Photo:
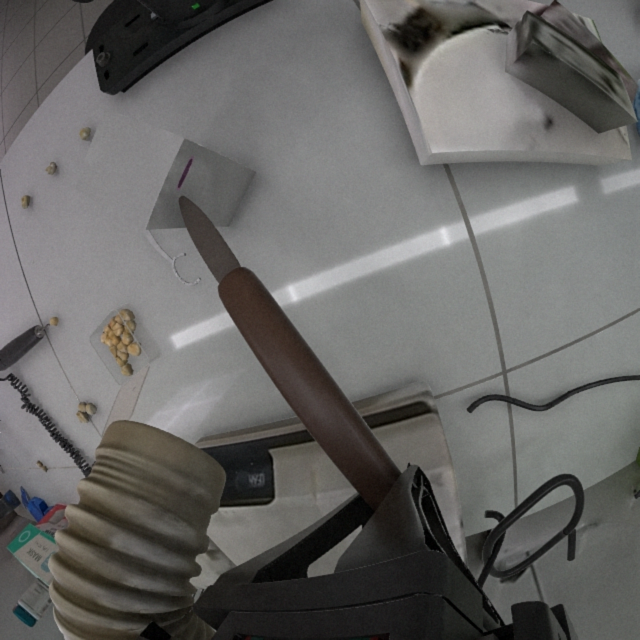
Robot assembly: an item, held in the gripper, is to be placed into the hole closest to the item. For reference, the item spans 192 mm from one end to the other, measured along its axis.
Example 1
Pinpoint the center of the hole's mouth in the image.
(185, 173)
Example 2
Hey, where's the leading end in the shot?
(180, 197)
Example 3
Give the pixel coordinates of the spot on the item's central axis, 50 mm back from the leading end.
(241, 292)
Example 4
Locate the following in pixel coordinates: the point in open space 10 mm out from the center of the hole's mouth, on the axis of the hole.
(202, 181)
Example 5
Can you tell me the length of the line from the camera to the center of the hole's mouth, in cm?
14.3 cm
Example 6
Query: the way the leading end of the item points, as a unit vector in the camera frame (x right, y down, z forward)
[-0.58, -0.81, 0.04]
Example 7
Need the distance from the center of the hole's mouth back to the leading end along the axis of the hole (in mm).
4 mm
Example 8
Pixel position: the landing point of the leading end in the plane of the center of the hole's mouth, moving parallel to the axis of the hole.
(172, 193)
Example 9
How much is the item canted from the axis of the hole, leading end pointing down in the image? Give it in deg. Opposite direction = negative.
-24
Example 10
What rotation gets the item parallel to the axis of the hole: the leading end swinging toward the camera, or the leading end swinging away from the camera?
toward
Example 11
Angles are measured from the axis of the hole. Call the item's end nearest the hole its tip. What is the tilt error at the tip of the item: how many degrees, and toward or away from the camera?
8° away from the camera
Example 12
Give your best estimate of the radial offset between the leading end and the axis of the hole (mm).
10 mm
